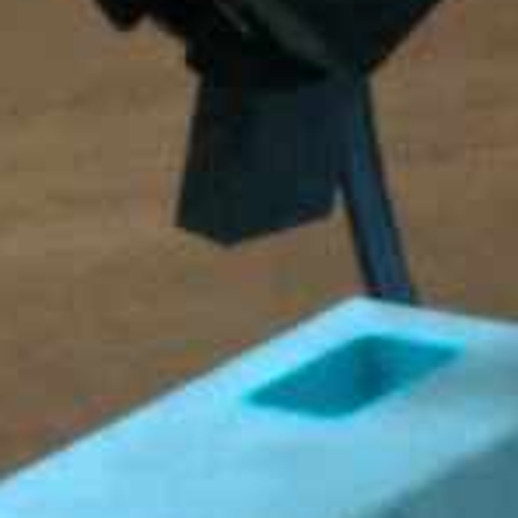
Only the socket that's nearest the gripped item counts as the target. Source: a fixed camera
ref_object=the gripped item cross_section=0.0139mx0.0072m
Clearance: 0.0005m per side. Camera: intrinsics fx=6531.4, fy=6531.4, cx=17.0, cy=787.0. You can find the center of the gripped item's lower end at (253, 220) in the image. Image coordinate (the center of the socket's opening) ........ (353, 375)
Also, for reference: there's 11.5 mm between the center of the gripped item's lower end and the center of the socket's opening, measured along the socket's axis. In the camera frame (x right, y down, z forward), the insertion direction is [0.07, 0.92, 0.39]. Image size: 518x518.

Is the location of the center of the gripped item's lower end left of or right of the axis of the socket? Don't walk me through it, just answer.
left

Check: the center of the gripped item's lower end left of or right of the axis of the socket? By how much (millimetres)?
left, 6 mm
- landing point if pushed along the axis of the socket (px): (262, 387)

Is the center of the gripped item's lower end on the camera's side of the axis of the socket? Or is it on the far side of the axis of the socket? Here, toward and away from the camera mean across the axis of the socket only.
camera's side

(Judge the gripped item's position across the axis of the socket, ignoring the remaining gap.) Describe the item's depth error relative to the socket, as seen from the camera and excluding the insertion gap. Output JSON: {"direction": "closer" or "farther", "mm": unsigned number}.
{"direction": "closer", "mm": 1}
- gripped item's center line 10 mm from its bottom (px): (279, 75)
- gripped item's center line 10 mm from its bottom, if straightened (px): (245, 72)

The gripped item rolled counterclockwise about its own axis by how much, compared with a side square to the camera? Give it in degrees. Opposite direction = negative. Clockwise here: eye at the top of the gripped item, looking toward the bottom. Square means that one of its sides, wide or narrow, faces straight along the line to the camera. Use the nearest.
-33.4
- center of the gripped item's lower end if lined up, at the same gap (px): (345, 208)
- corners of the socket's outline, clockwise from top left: (237, 400), (365, 333), (467, 350), (340, 420)
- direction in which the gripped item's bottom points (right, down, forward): [-0.15, 0.90, 0.41]

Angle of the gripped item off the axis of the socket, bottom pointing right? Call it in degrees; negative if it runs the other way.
-12.6

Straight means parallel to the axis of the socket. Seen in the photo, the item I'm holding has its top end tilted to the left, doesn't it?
No
